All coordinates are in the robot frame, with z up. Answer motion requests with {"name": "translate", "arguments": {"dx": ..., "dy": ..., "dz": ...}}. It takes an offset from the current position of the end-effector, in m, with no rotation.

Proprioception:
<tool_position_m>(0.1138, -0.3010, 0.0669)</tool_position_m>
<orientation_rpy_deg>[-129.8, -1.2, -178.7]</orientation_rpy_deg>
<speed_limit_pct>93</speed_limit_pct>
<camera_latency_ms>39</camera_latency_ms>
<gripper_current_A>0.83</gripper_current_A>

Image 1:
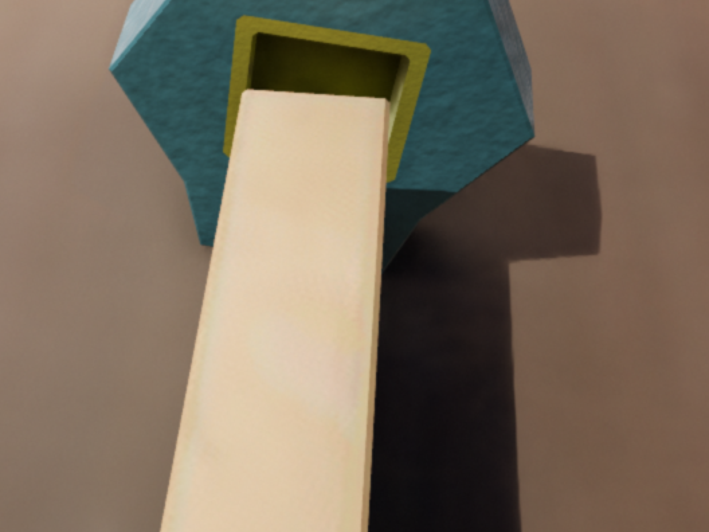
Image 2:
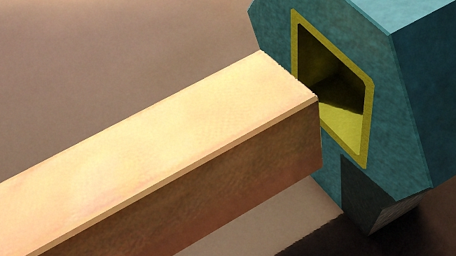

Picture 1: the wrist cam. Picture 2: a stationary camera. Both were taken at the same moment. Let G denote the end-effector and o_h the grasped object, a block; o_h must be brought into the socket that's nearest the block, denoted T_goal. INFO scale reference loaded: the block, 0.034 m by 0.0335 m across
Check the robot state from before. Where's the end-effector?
(0.1138, -0.3010, 0.0669)
